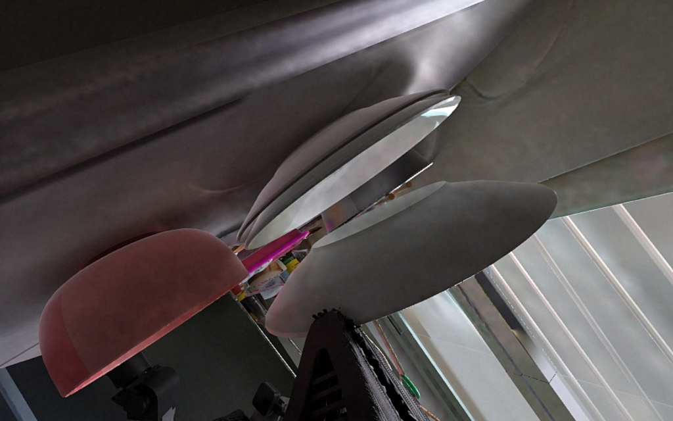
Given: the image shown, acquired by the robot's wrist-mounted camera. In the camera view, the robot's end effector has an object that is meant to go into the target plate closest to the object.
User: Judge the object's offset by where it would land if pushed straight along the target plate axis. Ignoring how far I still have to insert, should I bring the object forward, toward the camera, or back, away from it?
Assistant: I should bring it back.
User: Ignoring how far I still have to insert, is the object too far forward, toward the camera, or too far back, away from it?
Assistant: It's too far forward.
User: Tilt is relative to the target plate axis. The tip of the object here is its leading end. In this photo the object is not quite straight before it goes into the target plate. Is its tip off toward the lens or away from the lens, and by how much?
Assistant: Toward the lens, 3°
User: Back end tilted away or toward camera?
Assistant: away
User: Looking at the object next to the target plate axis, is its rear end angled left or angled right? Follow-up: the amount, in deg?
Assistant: 8 degrees left
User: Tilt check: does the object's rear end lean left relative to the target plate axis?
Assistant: yes
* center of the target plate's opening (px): (350, 182)
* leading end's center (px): (375, 213)
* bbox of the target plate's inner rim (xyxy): [250, 102, 451, 247]
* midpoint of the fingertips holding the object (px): (330, 316)
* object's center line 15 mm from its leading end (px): (385, 232)
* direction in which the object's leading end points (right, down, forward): [-0.45, -0.89, -0.02]
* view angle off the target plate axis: 84 degrees
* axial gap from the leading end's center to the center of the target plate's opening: 33.2 mm
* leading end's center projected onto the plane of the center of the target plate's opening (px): (349, 176)
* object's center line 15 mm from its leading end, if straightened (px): (387, 230)
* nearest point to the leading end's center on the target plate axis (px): (372, 214)
